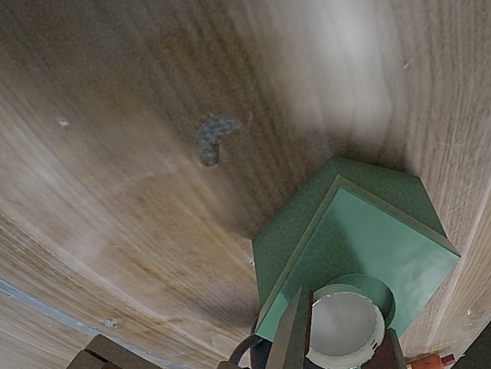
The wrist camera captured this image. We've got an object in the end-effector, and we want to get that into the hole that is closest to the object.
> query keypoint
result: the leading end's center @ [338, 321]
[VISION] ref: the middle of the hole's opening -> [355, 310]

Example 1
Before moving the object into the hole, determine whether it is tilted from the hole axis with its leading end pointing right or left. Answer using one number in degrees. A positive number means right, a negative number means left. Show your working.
Leading end at [338, 321]
10 mm back along its center line: [341, 329]
If it were straight, that would be at [338, 333]
The difference has a component of 2.8 px right
At about 2.21 px/mm, that's 2.8 / 2.21 = 1.3 mm
Its rear end leans asin(1.3 / 10) = 7° that way, so its leading end points left
So: -7

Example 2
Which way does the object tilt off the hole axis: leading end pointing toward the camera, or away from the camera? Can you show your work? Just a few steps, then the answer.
If it were straight, the object would be seen about 34° from end-on
It's seen about 25° from end-on
Its rear end leans 34 - 25 = 9° toward the camera, so its leading end points away from the camera
So: away
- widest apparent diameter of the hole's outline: 82 px
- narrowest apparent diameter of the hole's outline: 69 px
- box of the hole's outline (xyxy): [313, 273, 395, 343]
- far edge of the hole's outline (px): [357, 343]
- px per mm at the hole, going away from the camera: 1.7
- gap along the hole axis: 8.6 mm
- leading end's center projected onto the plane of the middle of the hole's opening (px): [337, 311]
